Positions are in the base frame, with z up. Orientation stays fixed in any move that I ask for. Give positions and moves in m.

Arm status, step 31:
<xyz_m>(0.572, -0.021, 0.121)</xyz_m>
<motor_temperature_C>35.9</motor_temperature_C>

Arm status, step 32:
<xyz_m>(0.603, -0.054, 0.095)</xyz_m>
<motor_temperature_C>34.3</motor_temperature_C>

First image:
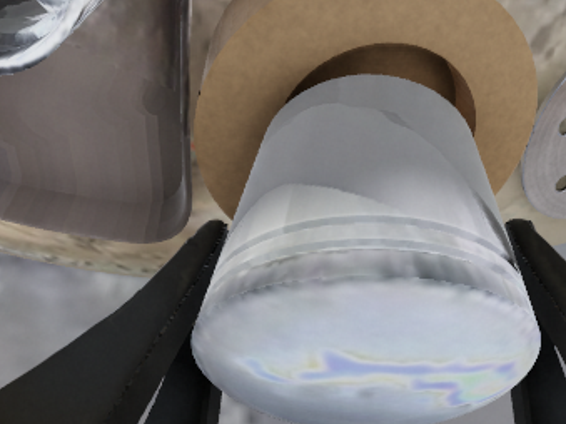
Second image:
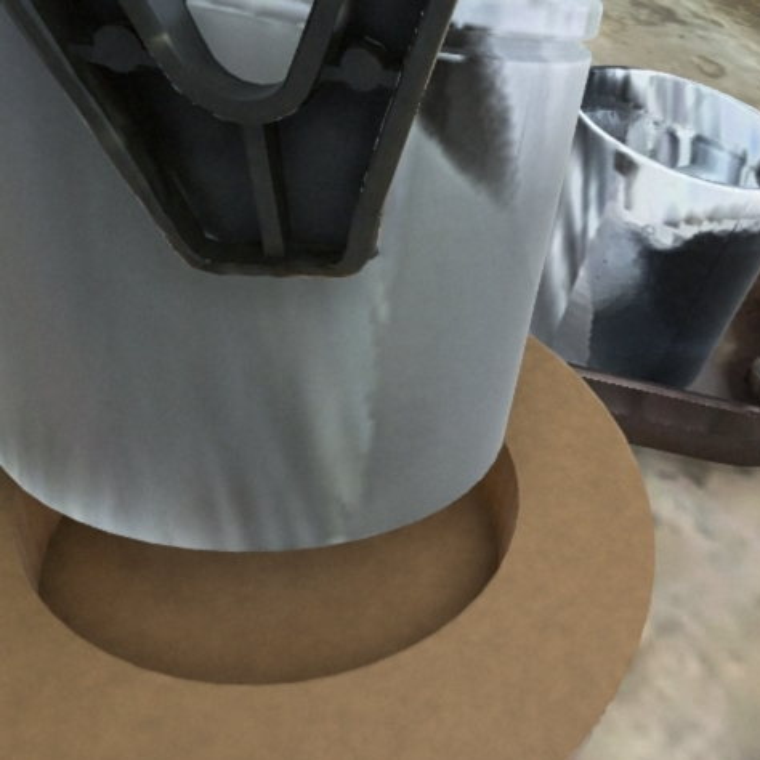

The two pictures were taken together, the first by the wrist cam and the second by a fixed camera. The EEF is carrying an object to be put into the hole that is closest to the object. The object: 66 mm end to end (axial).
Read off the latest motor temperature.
34.3 C
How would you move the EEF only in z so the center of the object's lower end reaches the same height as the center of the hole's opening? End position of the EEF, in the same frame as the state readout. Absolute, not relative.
(0.603, -0.054, 0.087)
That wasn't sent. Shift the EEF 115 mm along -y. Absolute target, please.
(0.603, -0.169, 0.095)
